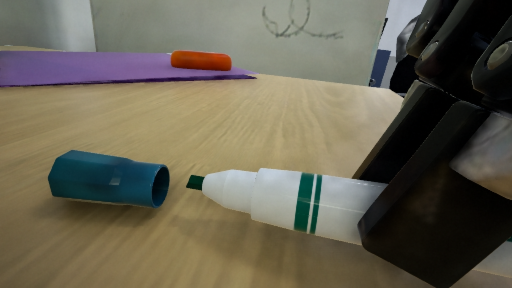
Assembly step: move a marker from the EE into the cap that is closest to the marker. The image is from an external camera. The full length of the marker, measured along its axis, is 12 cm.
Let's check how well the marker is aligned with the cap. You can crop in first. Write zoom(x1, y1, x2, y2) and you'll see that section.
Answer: zoom(100, 110, 270, 280)
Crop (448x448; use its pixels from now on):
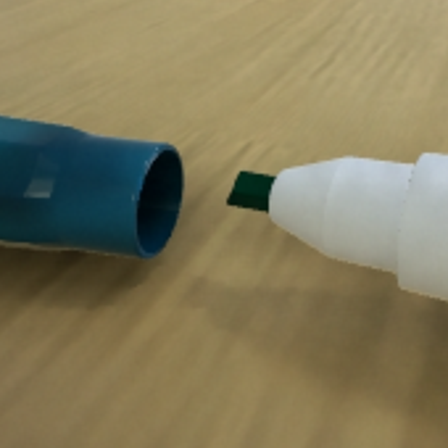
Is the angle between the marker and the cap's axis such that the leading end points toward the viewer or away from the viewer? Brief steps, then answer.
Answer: If it were straight, the marker would be seen about 72° from end-on
It's seen about 64° from end-on
Its tail end leans 72 - 64 = 8° toward the viewer, so its leading end points away from the viewer
=> away
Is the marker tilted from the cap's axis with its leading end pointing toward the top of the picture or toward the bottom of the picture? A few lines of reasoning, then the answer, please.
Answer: Leading end at (225, 189)
20 mm back along its center line: (379, 216)
If it were straight, that would be at (384, 208)
The difference has a component of 8.7 px toward the bottom of the picture
At about 8.44 px/mm, that's 8.7 / 8.44 = 1.0 mm
Its tail end leans asin(1.0 / 20) = 3° that way, so its leading end points toward the top of the picture
=> up
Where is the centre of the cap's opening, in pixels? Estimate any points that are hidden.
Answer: (160, 200)
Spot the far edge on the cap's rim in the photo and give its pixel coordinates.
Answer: (180, 202)
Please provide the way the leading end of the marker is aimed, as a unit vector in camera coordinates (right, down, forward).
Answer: [-0.97, -0.13, 0.23]
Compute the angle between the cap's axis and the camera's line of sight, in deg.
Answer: 67°
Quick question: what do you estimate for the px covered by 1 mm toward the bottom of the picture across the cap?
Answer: 8.1
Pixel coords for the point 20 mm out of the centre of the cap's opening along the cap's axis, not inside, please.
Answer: (315, 220)
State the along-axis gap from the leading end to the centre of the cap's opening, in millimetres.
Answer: 8.4 mm
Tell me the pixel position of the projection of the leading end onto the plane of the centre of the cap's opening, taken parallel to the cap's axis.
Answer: (160, 181)
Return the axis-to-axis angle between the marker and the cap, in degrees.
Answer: 9°
